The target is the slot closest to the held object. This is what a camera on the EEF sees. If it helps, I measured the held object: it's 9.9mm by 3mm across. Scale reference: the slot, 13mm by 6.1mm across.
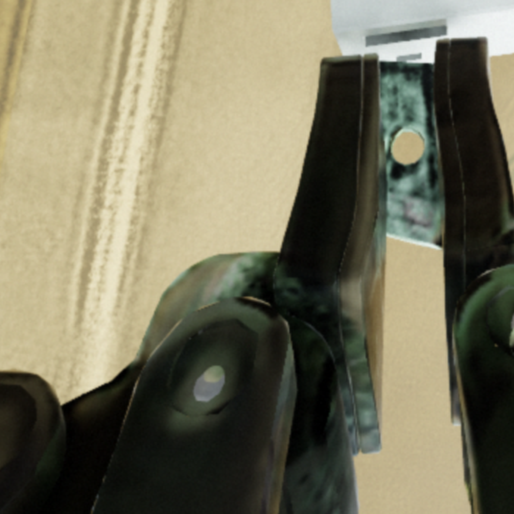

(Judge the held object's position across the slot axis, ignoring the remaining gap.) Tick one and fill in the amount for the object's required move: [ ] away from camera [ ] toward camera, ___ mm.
Toward camera, 2 mm
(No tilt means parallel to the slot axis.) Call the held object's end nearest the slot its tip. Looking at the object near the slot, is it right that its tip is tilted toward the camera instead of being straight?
No
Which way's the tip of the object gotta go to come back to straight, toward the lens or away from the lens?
Toward
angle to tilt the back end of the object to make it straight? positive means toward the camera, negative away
-5.0°
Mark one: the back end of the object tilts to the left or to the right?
left
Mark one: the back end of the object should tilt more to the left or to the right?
right
